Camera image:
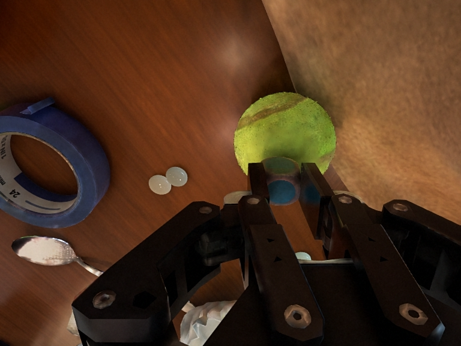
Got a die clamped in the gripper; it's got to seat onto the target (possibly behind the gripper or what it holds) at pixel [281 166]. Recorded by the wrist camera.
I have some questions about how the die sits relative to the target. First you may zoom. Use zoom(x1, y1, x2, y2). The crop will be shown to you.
zoom(230, 110, 330, 210)
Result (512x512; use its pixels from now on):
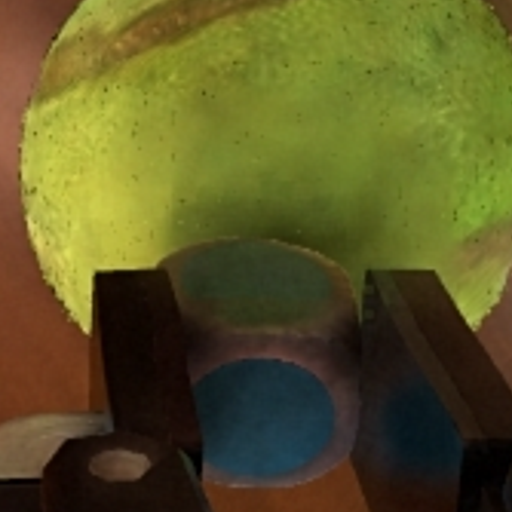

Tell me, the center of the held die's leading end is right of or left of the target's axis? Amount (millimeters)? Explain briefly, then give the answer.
Leading end at (240, 309), target at (261, 289)
Gap along the axis ≈ 6.5 mm
Pushed straight on, it lands at (244, 278)
Its miss has a component of 18.1 px left
Scale that way ≈ 9.09 px/mm
Offset = 18.1 / 9.09 = 2.0 mm
Final answer: 2.0 mm left

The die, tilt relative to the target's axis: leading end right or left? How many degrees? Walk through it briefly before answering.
Leading end at (240, 309)
10 mm back along its center line: (252, 357)
If it were straight, that would be at (234, 360)
The difference has a component of 18.4 px right
At about 9.84 px/mm, that's 18.4 / 9.84 = 1.9 mm
Its tail end leans asin(1.9 / 10) = 11° that way, so its leading end points left
Final answer: 11° left

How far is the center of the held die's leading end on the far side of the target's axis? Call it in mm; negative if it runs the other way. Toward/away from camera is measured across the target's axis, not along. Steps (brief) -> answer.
Leading end at (240, 309), target at (261, 289)
Gap along the axis ≈ 6.5 mm
Pushed straight on, it lands at (244, 278)
Its miss has a component of 8.9 px closer to the camera
Scale that way ≈ 7.75 px/mm
Offset = 8.9 / 7.75 = 1.1 mm
Final answer: -1.1

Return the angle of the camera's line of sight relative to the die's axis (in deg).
31

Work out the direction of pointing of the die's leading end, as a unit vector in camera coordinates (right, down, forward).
[0.00, -0.50, 0.87]

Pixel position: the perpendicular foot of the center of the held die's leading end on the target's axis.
(257, 320)
